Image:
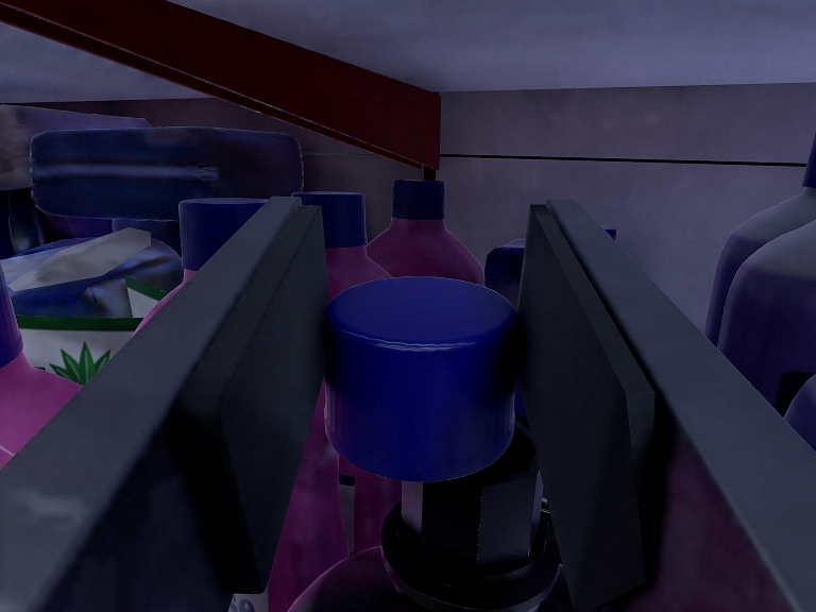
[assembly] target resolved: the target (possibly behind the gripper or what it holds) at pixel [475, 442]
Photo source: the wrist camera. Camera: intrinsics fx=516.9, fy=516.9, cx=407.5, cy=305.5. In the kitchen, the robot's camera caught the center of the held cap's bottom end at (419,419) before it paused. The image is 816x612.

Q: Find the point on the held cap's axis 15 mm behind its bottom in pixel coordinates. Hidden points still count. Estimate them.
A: (420,330)
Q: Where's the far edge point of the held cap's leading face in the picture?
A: (425,374)
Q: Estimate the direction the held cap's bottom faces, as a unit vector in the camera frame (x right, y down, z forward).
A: [-0.01, 0.93, 0.37]
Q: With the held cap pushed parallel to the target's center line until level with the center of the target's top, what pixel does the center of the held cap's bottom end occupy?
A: (418,451)
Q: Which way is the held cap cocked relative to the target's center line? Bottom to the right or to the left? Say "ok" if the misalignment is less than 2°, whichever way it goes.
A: ok
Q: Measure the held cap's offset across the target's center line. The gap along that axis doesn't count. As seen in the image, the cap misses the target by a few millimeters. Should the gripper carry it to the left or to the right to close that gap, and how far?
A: To the right, 9 mm
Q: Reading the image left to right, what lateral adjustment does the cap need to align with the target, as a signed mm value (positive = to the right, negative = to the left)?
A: +9 mm
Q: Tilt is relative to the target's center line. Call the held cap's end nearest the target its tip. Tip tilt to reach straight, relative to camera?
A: 6° toward the camera.
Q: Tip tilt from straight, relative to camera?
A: 6° away from the camera.
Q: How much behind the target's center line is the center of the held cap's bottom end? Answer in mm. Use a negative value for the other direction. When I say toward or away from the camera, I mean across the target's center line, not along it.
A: -4
